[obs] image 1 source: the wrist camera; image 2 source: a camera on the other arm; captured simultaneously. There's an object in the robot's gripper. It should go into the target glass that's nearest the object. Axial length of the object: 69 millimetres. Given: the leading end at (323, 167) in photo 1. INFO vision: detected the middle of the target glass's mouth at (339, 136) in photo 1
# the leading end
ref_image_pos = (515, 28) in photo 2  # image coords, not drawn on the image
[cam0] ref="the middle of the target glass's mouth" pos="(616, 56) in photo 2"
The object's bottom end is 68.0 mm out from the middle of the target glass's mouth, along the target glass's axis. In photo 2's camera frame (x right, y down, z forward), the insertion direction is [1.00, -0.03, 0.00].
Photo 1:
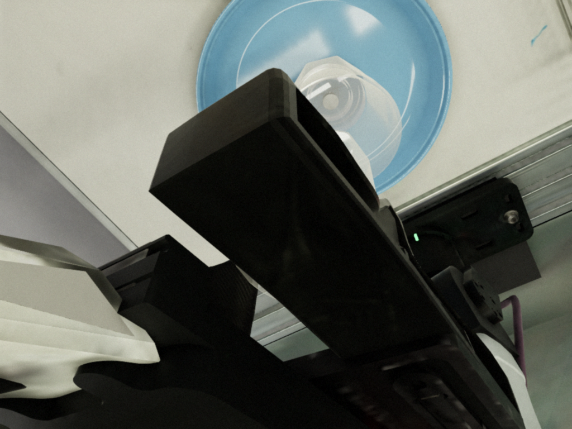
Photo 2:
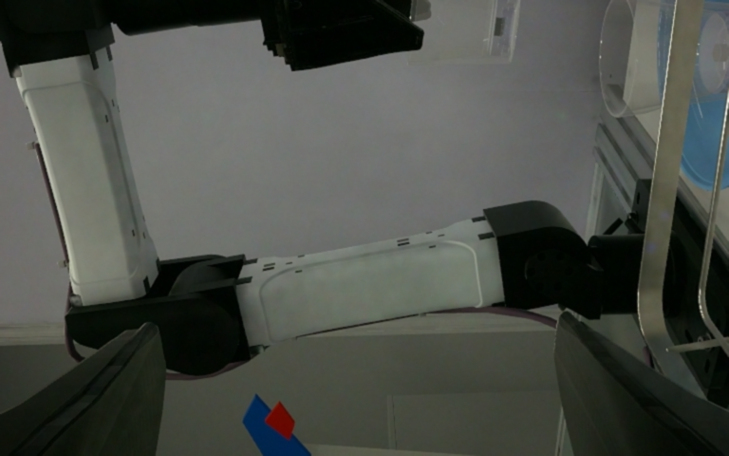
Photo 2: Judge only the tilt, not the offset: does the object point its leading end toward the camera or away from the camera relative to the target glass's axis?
toward
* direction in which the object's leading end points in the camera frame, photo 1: [0.17, -0.55, 0.81]
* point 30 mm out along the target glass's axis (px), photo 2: (572, 57)
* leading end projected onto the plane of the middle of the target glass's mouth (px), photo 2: (617, 25)
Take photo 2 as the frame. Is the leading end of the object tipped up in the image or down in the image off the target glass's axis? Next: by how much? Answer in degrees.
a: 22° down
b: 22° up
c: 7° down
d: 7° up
c
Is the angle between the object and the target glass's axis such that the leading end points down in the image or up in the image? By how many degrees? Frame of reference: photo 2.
down, 7°
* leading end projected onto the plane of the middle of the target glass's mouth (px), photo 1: (316, 118)
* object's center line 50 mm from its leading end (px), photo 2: (440, 21)
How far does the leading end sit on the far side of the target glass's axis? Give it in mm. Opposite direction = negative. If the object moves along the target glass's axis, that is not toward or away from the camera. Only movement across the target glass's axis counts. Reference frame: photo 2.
0
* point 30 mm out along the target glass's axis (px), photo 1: (344, 156)
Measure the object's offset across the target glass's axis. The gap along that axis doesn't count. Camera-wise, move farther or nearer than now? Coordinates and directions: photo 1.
Farther
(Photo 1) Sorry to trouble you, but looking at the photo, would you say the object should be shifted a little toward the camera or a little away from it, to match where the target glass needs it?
away
